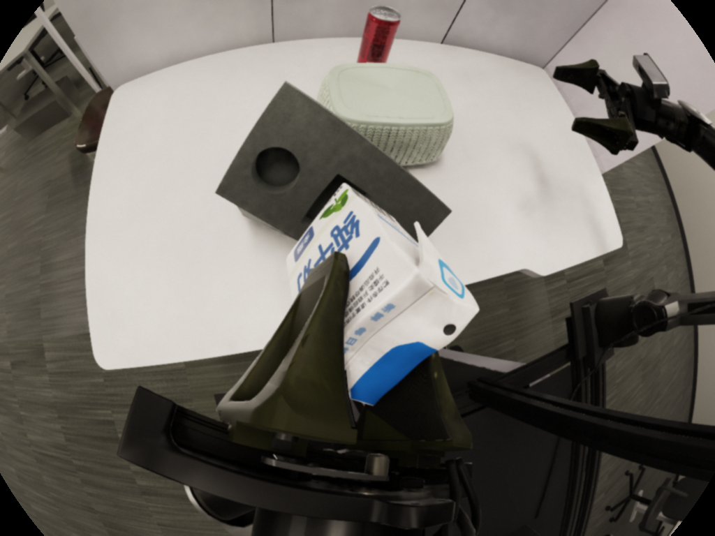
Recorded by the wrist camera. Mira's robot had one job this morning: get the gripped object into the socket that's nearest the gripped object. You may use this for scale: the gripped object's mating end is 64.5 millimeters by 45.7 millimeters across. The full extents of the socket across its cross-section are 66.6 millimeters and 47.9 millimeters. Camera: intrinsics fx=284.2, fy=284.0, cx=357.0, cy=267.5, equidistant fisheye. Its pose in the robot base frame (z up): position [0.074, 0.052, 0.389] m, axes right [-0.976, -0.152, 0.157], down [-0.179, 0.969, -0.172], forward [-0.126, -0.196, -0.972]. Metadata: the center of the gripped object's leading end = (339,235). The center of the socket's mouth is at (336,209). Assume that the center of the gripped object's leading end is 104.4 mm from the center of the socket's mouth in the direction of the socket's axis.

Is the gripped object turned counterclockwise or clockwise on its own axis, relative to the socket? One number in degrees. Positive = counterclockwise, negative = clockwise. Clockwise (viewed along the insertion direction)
-1
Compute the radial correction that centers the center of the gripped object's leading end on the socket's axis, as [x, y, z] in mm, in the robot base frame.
[-11.6, 15.6, -17.1]
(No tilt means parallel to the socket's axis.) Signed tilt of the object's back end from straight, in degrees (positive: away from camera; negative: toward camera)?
-3°
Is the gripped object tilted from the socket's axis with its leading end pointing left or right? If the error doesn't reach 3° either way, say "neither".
Left
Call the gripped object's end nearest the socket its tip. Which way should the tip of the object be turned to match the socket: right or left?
Right
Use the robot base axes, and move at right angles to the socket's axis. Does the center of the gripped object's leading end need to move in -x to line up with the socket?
Yes
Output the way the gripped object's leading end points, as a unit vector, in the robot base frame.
[0.20, -0.61, -0.77]
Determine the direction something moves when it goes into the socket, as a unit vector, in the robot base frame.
[0.15, -0.68, -0.72]
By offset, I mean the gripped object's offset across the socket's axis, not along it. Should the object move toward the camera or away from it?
away
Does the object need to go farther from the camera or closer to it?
Farther from the camera, by 25.8 mm.
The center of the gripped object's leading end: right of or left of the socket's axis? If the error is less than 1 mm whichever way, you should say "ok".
Left
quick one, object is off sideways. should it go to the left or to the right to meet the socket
to the right
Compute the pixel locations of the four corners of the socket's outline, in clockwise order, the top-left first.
(337,171), (373,198), (335,243), (299,222)
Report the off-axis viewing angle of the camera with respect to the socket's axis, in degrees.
23°
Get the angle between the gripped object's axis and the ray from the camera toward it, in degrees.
25°
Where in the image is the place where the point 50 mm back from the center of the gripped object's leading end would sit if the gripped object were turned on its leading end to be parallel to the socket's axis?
(348,279)
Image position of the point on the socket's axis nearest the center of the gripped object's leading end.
(349,265)
